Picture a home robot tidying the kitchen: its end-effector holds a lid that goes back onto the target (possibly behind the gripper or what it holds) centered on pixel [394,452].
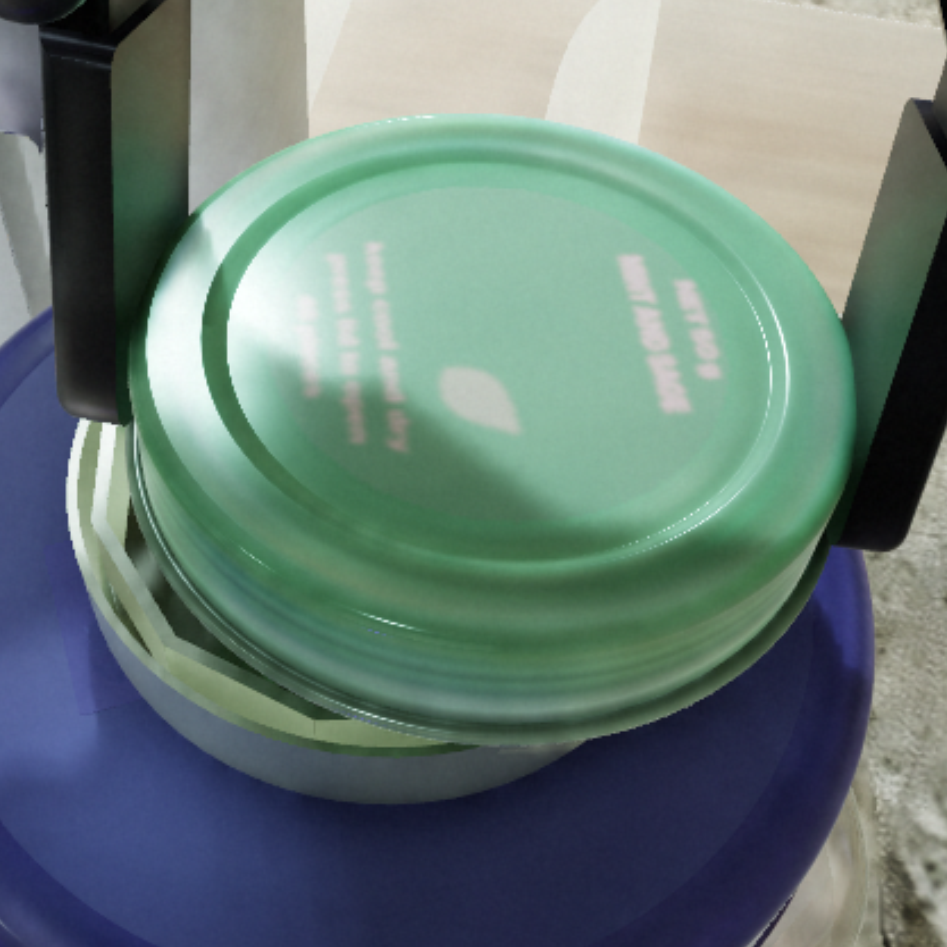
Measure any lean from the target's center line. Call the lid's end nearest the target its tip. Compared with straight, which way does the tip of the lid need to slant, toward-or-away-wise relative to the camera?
Away from the camera
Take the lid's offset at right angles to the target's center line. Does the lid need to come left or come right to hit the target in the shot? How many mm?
Left, 9.4 mm
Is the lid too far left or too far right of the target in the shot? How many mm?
Right, 9.4 mm
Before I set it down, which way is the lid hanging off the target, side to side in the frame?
Right
